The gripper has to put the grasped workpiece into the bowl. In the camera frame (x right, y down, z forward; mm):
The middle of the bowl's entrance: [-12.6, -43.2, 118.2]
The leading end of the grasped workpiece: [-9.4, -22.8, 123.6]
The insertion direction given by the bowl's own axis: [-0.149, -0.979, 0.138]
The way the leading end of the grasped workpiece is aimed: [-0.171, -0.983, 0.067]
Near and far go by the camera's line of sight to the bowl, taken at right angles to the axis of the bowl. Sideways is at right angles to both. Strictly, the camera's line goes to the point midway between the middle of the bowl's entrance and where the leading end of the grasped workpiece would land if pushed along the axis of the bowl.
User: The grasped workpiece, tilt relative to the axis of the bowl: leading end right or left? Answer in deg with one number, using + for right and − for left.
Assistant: -1.4
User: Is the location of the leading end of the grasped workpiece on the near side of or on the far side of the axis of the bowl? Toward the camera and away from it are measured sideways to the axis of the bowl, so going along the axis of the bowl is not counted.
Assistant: far side
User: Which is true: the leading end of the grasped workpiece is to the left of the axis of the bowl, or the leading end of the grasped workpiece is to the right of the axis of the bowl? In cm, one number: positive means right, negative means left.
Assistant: 0.05
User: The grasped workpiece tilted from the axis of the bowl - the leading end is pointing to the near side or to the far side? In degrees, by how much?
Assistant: near side, 4.0°
